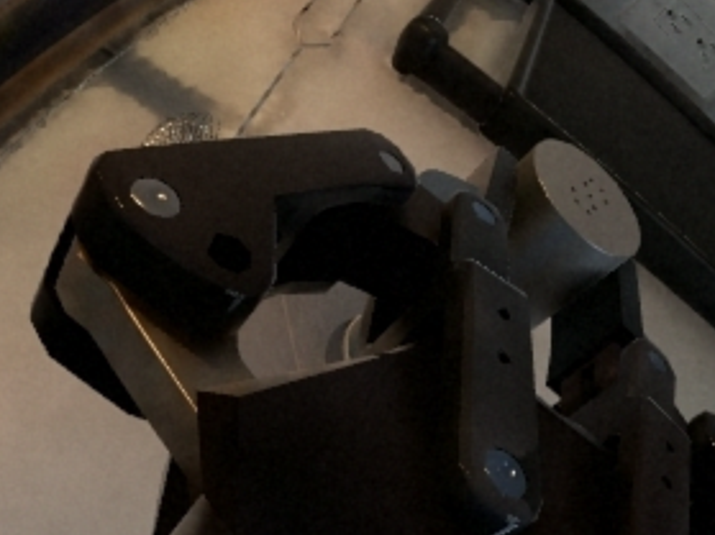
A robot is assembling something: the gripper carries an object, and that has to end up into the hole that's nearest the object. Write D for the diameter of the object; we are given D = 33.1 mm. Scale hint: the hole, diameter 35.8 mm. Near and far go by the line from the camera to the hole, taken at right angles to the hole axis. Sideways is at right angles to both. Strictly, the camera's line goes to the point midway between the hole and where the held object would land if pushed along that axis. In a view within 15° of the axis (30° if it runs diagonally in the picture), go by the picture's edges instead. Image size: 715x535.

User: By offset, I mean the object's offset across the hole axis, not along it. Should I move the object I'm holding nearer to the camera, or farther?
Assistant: I should move it nearer.
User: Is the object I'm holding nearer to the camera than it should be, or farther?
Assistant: It's farther than it should be.
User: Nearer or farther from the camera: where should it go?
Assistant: nearer
